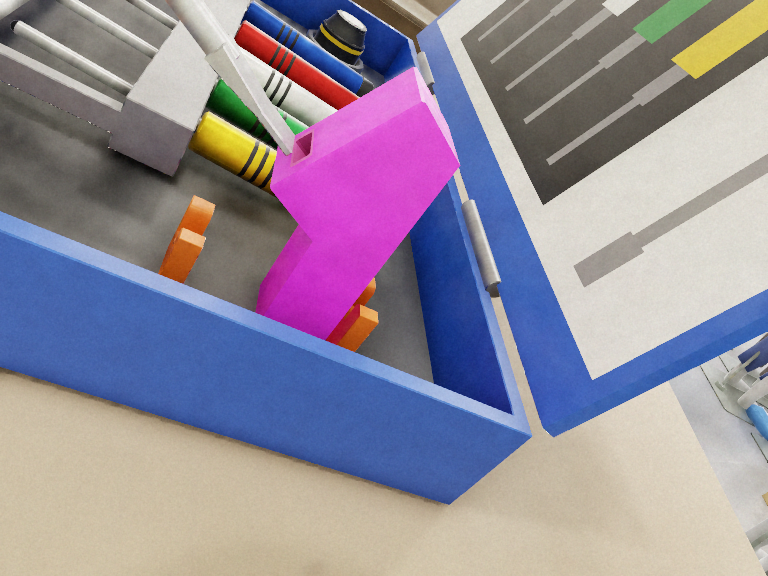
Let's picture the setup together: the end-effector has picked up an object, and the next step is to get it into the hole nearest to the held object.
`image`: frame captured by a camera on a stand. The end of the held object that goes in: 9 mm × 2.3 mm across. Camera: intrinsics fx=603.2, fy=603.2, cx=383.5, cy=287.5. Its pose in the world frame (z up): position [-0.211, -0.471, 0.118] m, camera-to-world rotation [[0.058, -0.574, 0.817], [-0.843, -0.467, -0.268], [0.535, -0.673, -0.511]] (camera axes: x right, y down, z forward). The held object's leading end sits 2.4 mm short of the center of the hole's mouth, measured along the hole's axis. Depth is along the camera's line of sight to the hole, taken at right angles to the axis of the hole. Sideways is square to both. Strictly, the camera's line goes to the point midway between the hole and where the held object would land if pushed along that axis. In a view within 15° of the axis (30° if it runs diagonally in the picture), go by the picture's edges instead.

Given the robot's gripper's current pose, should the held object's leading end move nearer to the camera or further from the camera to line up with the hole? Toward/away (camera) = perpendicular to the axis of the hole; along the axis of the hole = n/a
Further
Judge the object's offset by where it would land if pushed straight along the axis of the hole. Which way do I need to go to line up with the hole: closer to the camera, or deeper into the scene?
Deeper into the scene.
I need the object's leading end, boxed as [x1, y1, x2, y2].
[285, 136, 296, 157]
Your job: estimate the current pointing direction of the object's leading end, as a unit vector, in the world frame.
[0.10, -0.88, -0.47]
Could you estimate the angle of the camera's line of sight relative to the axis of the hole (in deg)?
70
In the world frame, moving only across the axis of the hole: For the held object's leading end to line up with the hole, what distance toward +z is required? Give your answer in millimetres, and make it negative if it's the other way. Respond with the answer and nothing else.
1.2
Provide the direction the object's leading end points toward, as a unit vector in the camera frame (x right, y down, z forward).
[0.50, 0.67, 0.56]
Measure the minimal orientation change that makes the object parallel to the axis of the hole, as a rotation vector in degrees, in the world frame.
[0, 0, 1]
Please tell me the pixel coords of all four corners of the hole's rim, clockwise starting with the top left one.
(295, 141), (312, 131), (310, 153), (292, 164)
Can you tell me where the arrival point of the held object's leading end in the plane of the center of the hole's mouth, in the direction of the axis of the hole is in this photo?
(297, 154)
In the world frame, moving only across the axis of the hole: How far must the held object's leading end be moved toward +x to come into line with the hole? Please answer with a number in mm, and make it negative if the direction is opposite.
2.5
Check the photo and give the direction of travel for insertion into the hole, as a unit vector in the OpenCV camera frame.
[0.50, 0.66, 0.57]
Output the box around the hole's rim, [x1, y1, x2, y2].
[292, 131, 312, 164]
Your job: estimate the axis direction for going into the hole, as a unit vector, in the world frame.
[0.12, -0.88, -0.47]
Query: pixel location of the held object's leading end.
(291, 146)
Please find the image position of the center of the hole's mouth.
(302, 147)
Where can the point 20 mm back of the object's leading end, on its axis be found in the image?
(235, 70)
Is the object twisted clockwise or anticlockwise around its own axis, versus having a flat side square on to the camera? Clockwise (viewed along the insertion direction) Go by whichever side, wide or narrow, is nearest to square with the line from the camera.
Clockwise
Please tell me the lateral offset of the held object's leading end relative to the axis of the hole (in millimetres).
2.8
